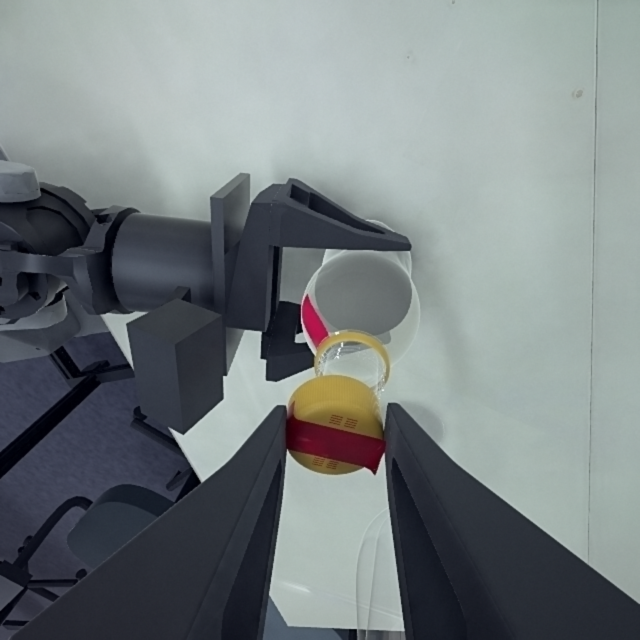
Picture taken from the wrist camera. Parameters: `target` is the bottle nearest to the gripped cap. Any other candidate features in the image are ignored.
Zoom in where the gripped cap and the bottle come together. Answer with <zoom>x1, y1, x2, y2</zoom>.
<zoom>240, 270, 440, 470</zoom>
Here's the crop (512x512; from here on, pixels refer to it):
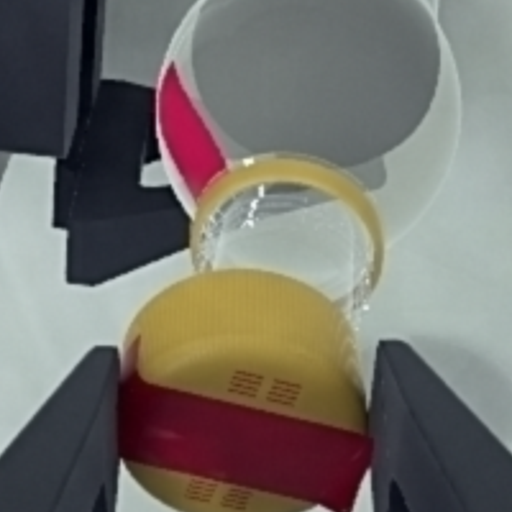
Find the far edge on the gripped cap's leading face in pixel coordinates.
(226, 449)
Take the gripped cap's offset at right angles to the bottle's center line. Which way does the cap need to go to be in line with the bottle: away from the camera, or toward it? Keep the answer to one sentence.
It needs to go away from the camera.
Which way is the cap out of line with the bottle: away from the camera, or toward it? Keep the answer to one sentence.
It is out of line toward the camera.
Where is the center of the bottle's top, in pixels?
(278, 302)
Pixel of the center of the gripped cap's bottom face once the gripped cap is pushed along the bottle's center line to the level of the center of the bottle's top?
(261, 253)
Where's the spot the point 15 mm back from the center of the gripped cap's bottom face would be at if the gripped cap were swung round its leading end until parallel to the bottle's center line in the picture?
(221, 457)
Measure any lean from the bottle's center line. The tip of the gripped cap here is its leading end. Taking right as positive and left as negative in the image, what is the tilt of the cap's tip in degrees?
-8°
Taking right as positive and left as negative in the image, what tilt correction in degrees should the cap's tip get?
8°
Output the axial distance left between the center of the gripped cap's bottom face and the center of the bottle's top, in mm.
23 mm
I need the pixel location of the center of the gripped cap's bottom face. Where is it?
(240, 364)
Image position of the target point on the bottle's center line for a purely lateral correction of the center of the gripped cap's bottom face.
(259, 418)
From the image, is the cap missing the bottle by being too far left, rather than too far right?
Yes
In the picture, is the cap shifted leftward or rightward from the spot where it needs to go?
It's shifted leftward.
